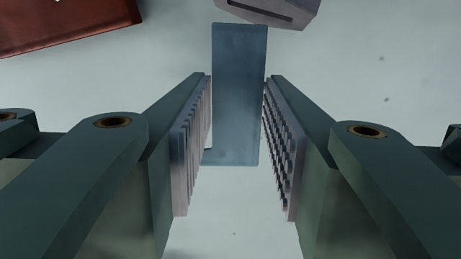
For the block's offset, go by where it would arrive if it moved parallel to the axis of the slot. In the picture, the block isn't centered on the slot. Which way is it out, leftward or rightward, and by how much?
Leftward, 6.4 mm
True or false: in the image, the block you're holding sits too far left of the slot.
True
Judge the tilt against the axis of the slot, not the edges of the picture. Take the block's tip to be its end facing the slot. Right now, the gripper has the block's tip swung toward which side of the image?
Left
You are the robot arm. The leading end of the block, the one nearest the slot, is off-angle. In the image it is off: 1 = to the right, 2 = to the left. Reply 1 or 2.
2
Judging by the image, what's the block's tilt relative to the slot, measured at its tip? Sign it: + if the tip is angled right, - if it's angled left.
-11.8°
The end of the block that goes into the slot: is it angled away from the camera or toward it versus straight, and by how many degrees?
Toward the camera, 13.3°
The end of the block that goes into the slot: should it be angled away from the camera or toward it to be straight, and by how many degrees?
Away from the camera, 13.3°
